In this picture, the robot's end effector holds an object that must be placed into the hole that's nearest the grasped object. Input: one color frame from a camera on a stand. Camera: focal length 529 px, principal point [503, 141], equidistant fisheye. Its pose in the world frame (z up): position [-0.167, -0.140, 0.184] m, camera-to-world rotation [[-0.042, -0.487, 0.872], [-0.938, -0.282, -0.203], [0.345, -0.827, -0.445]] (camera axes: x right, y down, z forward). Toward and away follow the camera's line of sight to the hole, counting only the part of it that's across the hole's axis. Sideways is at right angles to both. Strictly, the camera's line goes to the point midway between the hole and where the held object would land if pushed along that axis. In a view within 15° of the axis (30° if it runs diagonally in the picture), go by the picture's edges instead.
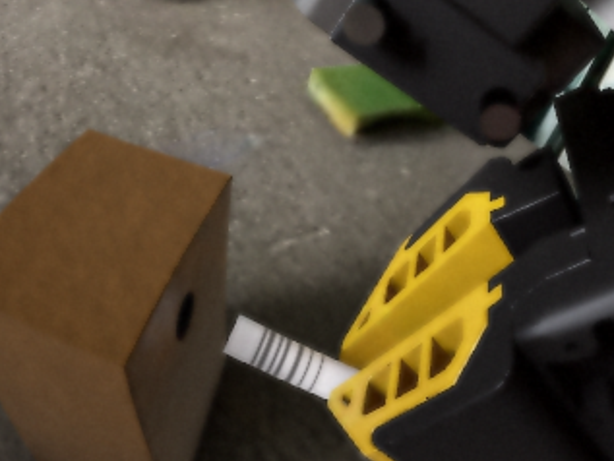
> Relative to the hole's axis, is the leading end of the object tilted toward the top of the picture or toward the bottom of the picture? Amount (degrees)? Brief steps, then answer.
Leading end at [231, 333]
20 mm back along its center line: [301, 366]
If it were straight, that would be at [306, 353]
The difference has a component of 14.0 px toward the bottom of the picture
At about 3.76 px/mm, that's 14.0 / 3.76 = 3.7 mm
Its back end leans asin(3.7 / 20) = 11° that way, so its leading end points toward the top of the picture
Answer: 11° up
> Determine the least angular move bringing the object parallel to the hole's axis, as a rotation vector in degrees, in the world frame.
[-14, -1, 3]
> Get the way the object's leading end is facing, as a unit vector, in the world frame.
[0.02, 0.97, 0.24]
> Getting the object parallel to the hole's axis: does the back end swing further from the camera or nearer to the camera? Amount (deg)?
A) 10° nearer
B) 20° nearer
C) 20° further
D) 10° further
A
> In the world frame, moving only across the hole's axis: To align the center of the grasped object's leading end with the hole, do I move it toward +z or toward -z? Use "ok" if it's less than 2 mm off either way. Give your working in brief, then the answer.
Move toward the bottom of the picture ≈ -0.5 mm, along [-0.82, -0.03, -0.58]
Move further from the camera ≈ -0.6 mm, along [0.58, 0.02, -0.82]
z: -0.5 × -0.58 + -0.6 × -0.82 = 0.8 mm
Answer: ok
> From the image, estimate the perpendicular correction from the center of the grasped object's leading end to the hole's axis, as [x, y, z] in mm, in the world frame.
[0.1, 0.0, 0.8]
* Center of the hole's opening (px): [185, 316]
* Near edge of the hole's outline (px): [178, 314]
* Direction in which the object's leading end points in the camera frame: [-0.83, -0.48, -0.28]
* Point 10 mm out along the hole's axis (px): [220, 327]
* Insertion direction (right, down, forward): [-0.94, -0.26, -0.23]
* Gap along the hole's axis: 13.0 mm
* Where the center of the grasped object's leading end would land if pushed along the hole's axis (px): [185, 318]
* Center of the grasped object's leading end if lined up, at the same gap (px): [231, 331]
